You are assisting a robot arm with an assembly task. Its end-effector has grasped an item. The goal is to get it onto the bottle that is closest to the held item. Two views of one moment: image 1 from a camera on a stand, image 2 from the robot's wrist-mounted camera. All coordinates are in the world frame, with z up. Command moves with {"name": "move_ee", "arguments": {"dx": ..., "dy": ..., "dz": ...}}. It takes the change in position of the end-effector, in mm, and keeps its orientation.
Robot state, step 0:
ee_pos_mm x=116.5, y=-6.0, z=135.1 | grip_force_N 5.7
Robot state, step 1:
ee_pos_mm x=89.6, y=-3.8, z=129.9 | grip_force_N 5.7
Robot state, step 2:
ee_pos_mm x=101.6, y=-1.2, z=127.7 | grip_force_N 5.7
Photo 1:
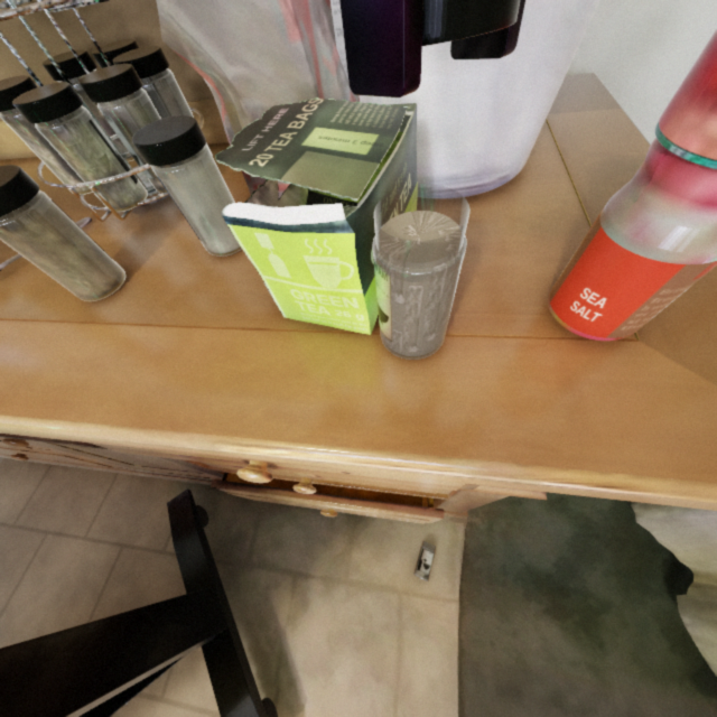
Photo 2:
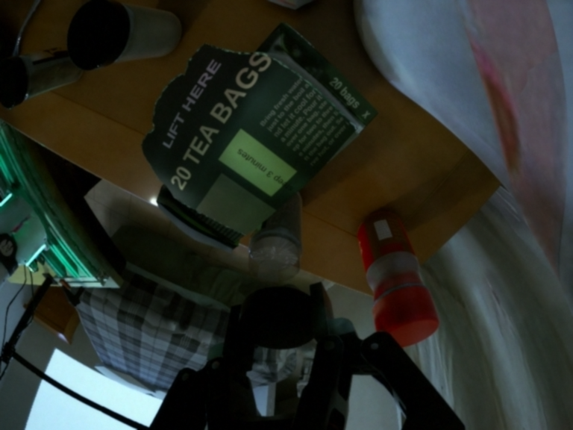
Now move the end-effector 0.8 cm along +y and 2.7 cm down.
{"name": "move_ee", "arguments": {"dx": 0.0, "dy": 8.0, "dz": -27.0}}
